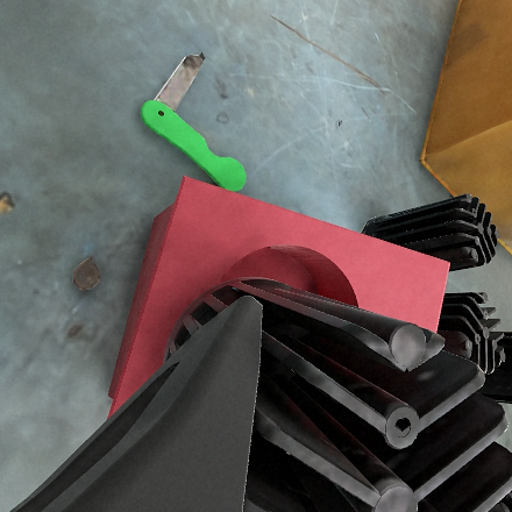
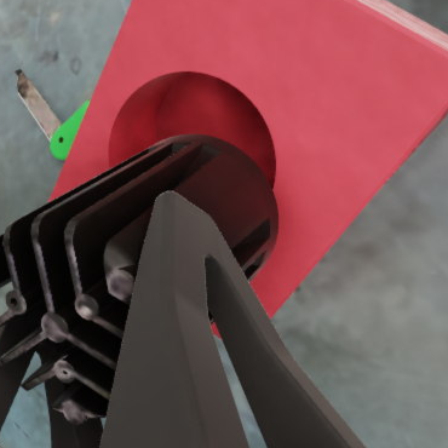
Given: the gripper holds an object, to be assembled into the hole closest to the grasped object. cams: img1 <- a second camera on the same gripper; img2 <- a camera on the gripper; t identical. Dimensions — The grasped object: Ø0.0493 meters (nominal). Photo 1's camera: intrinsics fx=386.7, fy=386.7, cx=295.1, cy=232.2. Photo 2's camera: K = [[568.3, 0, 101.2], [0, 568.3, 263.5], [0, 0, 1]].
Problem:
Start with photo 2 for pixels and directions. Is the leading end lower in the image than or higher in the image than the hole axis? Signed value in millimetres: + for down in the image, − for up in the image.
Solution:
14.2
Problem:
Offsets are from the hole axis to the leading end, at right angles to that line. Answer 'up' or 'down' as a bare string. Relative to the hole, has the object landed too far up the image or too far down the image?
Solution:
down
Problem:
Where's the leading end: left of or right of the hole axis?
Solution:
right
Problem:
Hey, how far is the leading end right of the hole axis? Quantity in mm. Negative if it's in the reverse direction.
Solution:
5.7
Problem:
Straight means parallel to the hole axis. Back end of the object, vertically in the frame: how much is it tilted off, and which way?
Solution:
2°, up
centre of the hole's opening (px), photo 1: (286, 326)
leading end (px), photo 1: (249, 359)
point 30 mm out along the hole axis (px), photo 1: (321, 347)
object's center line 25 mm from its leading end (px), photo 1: (273, 384)
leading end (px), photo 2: (195, 217)
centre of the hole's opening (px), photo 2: (185, 164)
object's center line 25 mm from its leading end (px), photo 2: (160, 244)
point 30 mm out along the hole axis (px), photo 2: (141, 192)
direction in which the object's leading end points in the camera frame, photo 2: [0.50, -0.35, 0.79]
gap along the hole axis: 4.2 mm
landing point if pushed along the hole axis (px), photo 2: (200, 212)
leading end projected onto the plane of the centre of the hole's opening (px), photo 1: (246, 355)
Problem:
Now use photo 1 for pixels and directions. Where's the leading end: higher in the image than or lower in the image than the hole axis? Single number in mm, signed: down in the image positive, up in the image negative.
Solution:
8.2
